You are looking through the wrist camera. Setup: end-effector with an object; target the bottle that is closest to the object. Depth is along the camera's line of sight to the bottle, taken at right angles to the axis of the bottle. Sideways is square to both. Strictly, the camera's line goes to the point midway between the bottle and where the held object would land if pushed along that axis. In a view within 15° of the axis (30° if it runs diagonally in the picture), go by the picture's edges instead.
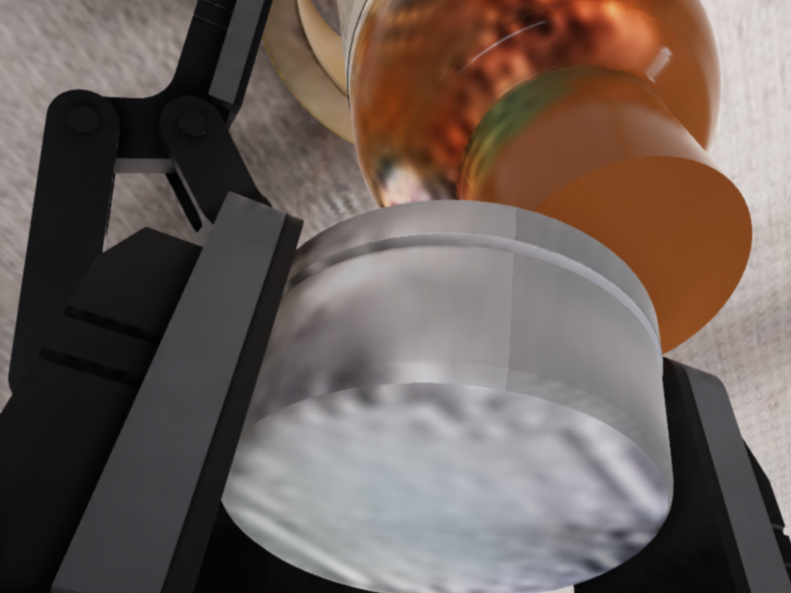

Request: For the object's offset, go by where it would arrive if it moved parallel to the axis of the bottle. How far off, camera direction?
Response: 12.1 mm too close to the camera.

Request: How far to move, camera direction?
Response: 12.1 mm away from the camera.

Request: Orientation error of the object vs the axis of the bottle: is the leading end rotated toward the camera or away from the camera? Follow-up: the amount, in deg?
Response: toward, 1°

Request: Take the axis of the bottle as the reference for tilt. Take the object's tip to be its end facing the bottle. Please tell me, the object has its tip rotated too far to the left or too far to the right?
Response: Too far to the right.

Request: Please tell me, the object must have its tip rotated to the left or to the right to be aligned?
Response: To the left.
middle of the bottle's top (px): (624, 278)
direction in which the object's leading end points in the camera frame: [0.03, -0.74, 0.67]
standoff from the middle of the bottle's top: 12.4 mm
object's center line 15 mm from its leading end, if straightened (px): (491, 464)
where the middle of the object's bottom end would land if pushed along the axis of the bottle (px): (438, 279)
